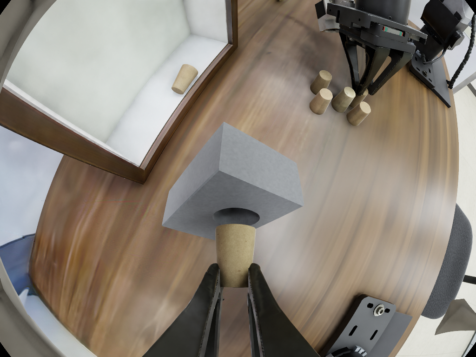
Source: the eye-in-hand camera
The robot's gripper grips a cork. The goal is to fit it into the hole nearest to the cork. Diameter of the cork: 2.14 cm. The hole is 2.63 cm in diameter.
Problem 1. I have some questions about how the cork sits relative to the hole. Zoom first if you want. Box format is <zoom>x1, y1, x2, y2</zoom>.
<zoom>160, 160, 300, 300</zoom>
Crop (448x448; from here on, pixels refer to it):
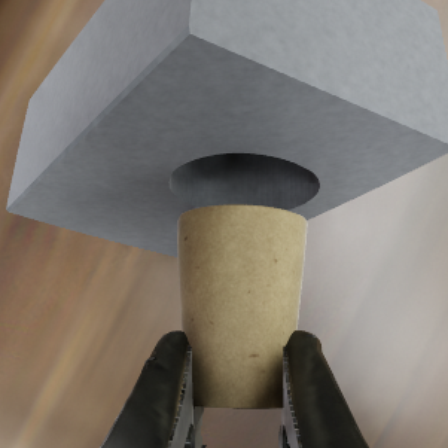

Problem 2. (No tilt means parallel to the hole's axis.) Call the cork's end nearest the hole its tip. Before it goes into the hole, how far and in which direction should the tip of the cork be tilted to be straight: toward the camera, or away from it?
6° away from the camera

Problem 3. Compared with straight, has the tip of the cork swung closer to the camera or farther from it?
closer

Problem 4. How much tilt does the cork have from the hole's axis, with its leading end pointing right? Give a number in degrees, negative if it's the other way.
0

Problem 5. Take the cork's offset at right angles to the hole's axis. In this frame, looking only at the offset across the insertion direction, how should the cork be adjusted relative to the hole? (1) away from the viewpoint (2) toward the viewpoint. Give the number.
1

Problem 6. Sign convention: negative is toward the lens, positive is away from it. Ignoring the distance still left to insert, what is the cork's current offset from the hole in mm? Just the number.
-3.1
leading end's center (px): [242, 221]
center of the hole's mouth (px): [244, 187]
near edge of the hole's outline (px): [244, 153]
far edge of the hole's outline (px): [243, 215]
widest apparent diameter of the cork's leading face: 129 px
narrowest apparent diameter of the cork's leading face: 33 px
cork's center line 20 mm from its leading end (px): [239, 342]
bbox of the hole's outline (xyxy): [169, 153, 319, 214]
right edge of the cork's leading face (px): [307, 222]
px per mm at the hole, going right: 5.7
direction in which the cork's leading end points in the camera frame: [0.02, -0.87, 0.49]
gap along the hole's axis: 7.7 mm
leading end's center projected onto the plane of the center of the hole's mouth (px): [243, 180]
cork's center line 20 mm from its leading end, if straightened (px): [239, 340]
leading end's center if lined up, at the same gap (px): [242, 228]
